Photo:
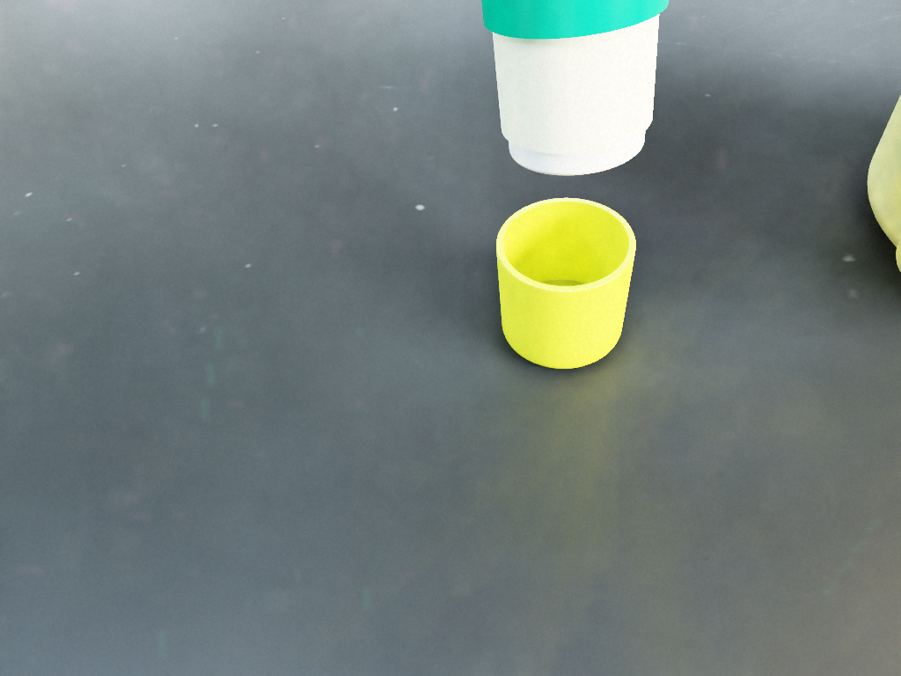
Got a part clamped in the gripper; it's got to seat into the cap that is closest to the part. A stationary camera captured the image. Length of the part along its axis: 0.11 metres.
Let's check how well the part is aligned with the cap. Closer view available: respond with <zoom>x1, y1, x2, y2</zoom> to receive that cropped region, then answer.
<zoom>400, 0, 840, 440</zoom>
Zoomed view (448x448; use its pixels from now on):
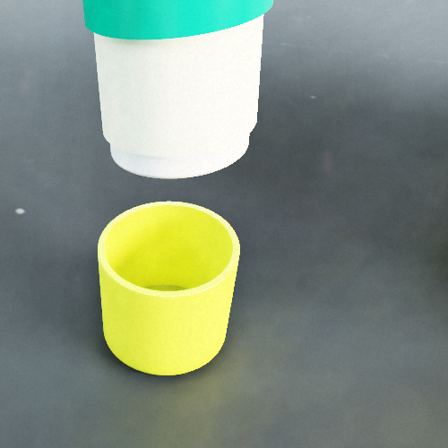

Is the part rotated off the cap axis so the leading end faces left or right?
Right

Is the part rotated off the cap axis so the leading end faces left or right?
Right

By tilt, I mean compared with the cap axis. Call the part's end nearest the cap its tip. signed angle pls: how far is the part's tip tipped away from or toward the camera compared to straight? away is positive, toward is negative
-10°

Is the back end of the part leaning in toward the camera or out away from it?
away

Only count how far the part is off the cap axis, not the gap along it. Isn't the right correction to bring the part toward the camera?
No

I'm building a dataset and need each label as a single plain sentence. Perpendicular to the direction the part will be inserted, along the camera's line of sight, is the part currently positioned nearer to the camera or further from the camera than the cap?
It is positioned nearer to the camera.
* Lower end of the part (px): [178, 148]
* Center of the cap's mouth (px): [167, 245]
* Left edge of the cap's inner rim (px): [104, 244]
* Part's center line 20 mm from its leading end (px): [176, 33]
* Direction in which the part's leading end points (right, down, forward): [0.14, 0.75, 0.64]
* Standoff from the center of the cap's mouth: 26.3 mm
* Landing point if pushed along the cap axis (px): [172, 254]
